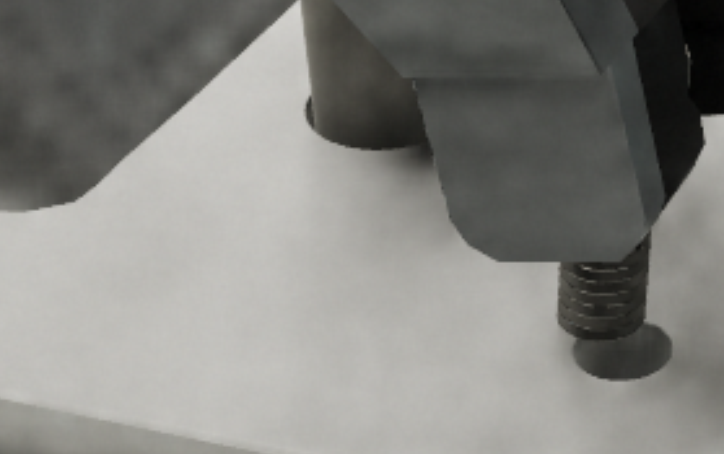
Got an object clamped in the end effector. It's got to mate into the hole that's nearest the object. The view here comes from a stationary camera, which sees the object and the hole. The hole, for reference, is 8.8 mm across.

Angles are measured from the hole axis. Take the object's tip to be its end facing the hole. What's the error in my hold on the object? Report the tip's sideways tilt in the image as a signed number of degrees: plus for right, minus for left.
-6°

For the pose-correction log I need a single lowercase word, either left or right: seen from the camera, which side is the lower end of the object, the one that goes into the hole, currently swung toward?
left

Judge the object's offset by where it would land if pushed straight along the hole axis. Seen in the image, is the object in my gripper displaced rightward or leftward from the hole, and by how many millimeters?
Leftward, 2 mm

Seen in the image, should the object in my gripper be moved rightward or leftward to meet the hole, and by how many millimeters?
Rightward, 2 mm

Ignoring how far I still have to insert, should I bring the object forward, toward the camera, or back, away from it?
I should bring it forward.

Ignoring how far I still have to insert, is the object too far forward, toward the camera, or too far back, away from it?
It's too far back.

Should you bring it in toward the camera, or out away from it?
In toward the camera
